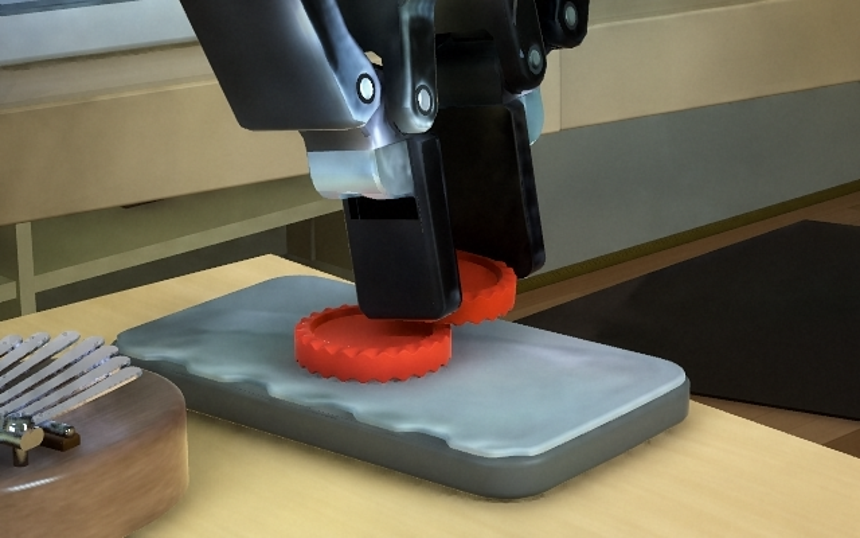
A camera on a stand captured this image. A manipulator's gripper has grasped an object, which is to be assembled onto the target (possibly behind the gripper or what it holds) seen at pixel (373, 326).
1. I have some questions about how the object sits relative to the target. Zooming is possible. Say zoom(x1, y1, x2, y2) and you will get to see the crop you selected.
zoom(220, 78, 680, 538)
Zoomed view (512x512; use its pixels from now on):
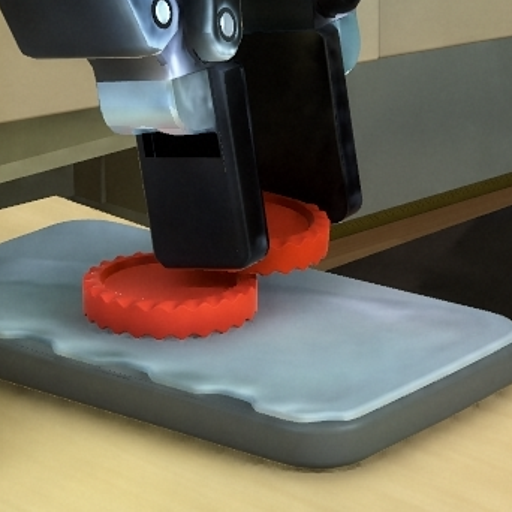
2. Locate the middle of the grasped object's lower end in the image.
(242, 245)
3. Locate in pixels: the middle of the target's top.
(170, 276)
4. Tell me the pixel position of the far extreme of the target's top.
(171, 248)
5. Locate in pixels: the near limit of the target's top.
(169, 305)
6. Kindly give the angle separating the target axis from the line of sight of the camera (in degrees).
71.1 deg
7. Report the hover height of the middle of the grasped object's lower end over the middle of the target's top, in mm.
2 mm
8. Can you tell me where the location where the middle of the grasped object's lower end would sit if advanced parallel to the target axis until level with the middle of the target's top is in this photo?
(242, 257)
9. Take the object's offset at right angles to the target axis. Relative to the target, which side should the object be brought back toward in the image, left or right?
Left
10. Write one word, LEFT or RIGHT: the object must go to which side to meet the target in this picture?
LEFT
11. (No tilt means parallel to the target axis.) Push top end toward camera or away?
away
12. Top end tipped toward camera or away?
toward
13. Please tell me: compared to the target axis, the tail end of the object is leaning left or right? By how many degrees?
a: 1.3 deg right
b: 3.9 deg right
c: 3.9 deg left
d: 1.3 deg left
b
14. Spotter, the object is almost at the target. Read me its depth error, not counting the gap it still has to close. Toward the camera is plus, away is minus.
-10 mm
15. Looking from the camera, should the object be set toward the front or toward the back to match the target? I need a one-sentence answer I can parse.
It should be set toward the front.
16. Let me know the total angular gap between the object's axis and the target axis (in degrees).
4.5 deg
